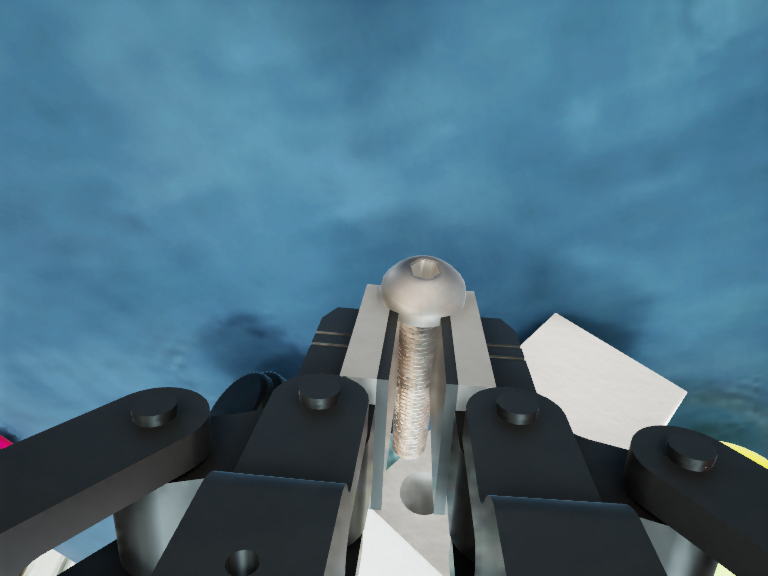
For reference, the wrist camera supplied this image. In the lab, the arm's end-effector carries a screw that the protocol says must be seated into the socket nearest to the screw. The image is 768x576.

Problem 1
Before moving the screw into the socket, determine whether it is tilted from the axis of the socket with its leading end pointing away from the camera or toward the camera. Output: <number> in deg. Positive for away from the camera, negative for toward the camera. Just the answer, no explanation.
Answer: 0
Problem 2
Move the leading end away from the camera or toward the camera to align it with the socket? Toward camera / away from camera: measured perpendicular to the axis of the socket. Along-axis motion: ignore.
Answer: Away
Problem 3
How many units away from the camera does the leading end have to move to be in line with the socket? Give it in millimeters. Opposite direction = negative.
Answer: 2.0
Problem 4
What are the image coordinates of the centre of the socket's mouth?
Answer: [422, 492]
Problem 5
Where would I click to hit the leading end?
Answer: [408, 446]
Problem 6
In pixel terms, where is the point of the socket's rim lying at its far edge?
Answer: [425, 471]
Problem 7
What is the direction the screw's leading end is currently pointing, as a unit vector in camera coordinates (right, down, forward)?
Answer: [-0.02, 0.73, 0.69]
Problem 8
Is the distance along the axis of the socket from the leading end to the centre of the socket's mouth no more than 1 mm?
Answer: No
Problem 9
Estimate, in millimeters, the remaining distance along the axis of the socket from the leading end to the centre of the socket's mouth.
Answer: 23.8 mm
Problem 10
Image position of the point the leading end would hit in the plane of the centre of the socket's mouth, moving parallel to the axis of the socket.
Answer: [403, 497]
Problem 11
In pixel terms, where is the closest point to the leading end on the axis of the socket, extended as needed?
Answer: [430, 442]
